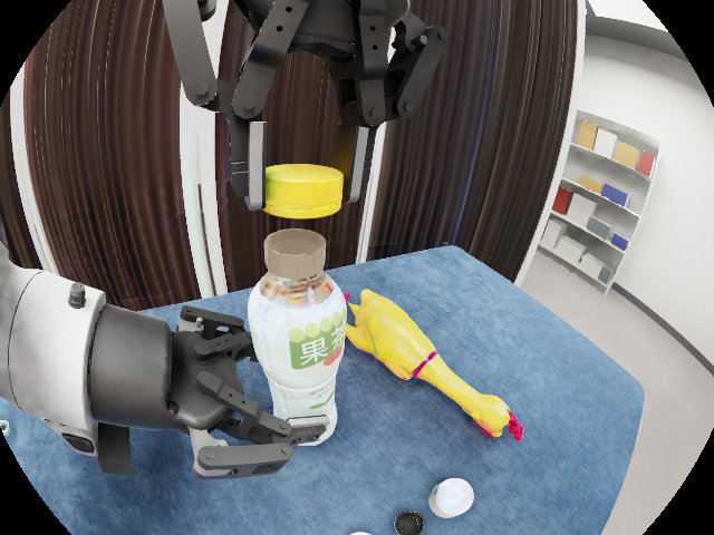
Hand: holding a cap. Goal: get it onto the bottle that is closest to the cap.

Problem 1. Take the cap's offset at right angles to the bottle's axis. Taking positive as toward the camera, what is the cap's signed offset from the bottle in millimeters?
+6 mm

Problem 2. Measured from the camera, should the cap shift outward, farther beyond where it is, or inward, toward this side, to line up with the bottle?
Outward

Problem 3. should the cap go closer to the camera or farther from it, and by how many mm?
farther from the camera, 6 mm

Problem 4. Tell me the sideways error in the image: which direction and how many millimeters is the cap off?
Right, 2 mm

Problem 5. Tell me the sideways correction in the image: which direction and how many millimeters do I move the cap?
Left, 2 mm
